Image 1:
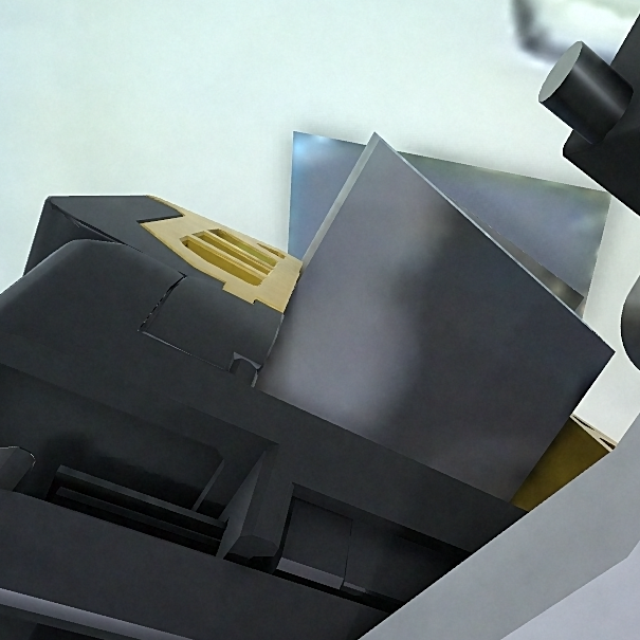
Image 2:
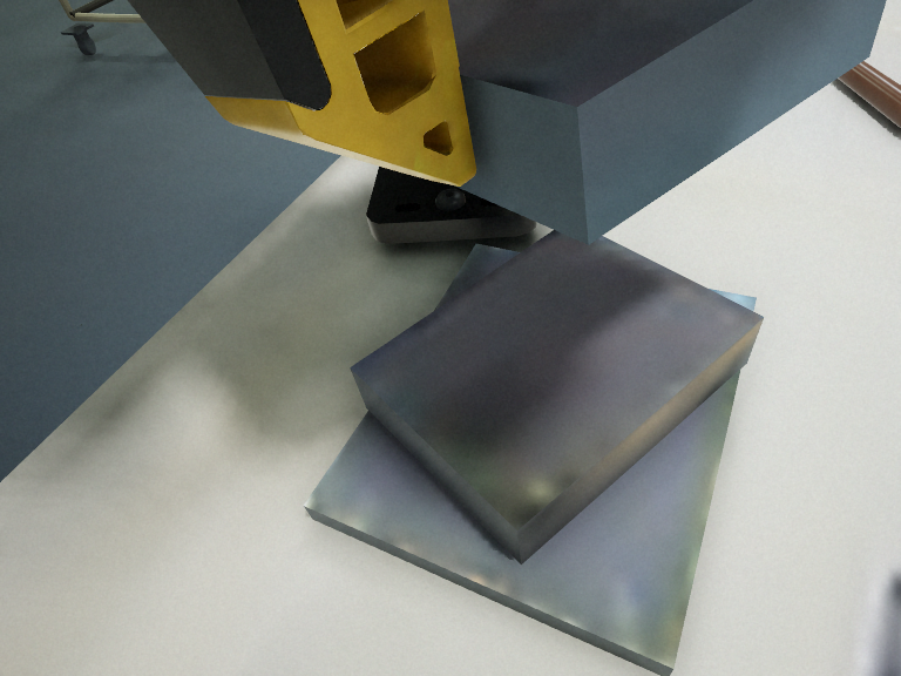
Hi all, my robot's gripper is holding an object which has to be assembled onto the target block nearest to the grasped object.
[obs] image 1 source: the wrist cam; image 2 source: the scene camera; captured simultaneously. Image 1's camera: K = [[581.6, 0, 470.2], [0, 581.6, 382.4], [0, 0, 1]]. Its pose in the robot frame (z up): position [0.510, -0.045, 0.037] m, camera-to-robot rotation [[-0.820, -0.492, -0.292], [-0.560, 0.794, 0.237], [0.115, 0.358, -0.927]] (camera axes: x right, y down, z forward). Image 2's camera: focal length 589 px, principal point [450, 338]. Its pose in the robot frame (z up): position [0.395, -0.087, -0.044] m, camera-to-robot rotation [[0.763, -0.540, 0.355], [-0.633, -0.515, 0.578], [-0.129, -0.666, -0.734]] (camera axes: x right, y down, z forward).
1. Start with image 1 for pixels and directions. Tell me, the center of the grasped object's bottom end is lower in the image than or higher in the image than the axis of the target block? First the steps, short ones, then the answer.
Leading end at [417, 350], target block at [435, 305]
Gap along the axis ≈ 65.3 mm
Pushed straight on, it lands at [411, 294]
Its miss has a component of 11.9 px toward the top of the picture
Scale that way ≈ 2.76 px/mm
Offset = 11.9 / 2.76 = 4.3 mm
Answer: Higher
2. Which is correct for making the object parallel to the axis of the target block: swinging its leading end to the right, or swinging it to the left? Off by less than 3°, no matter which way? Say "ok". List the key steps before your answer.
Leading end at [417, 350]
20 mm back along its center line: [426, 385]
If it were straight, that would be at [420, 378]
The difference has a component of 6.3 px to the right
At about 4.56 px/mm, that's 6.3 / 4.56 = 1.4 mm
Its tail end leans asin(1.4 / 20) = 4° that way, so its leading end points to the left
Answer: Right
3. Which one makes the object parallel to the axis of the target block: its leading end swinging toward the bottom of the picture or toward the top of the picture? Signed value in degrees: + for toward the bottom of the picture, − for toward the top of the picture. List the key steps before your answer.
Leading end at [417, 350]
20 mm back along its center line: [426, 385]
If it were straight, that would be at [420, 378]
The difference has a component of 7.7 px toward the bottom of the picture
At about 4.24 px/mm, that's 7.7 / 4.24 = 1.8 mm
Its tail end leans asin(1.8 / 20) = 5° that way, so its leading end points toward the top of the picture
Answer: 5
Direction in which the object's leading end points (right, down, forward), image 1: [-0.18, -0.44, 0.88]
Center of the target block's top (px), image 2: [552, 342]
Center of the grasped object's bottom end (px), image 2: [579, 101]
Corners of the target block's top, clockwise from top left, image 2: [348, 366], [571, 216], [764, 317], [520, 541]
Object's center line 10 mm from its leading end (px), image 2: [575, 53]
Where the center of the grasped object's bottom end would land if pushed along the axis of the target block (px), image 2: [572, 323]
